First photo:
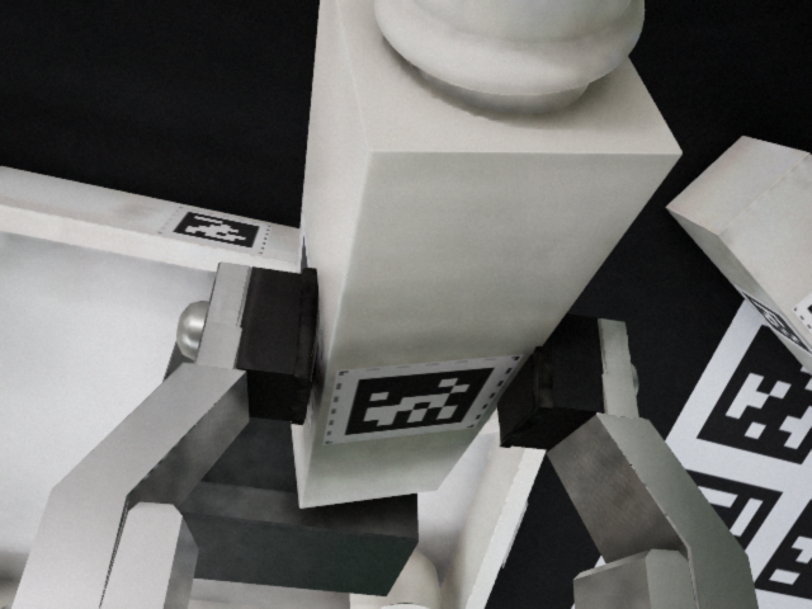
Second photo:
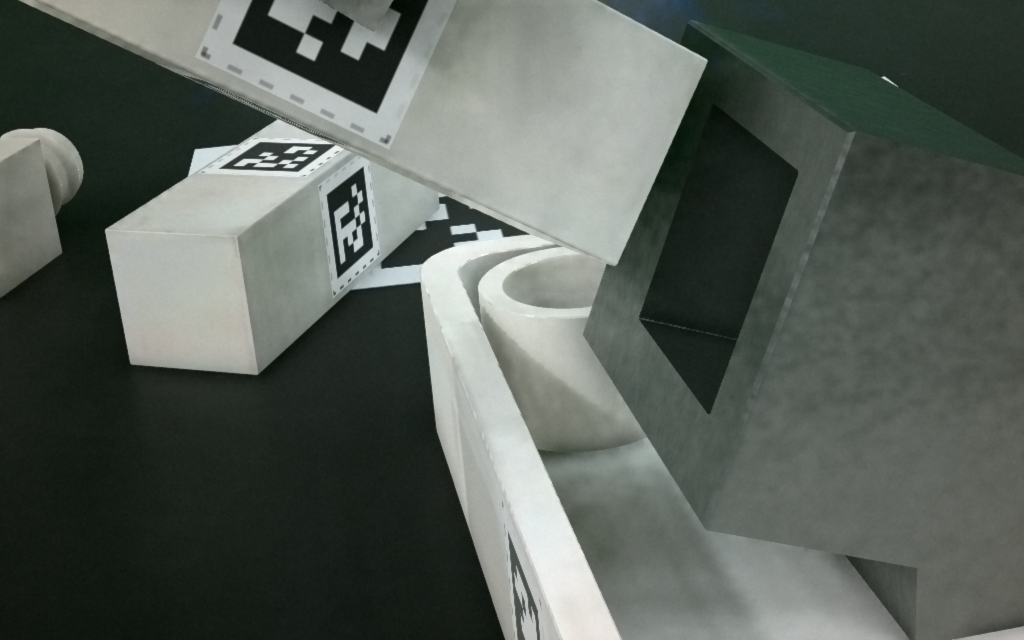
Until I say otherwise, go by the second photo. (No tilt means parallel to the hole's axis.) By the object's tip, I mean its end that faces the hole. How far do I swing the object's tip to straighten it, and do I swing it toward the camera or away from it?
6°, toward the camera
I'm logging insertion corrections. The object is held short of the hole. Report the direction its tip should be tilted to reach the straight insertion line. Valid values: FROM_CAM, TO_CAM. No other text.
TO_CAM
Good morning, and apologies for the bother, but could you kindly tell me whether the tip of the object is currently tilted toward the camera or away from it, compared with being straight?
Away
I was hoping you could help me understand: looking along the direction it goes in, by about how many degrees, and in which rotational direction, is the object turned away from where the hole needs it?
13° counterclockwise
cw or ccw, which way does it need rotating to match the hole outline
cw
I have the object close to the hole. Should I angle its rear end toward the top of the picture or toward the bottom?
Bottom
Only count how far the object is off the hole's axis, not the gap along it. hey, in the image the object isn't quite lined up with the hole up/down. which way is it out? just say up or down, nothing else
up
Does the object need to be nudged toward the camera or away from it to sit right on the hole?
Toward it
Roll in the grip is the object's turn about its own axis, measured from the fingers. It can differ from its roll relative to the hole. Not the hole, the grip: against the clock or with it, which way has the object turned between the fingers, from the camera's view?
against
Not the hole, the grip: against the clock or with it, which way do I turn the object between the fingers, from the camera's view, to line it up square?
with
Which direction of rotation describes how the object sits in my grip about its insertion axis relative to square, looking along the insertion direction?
Counterclockwise
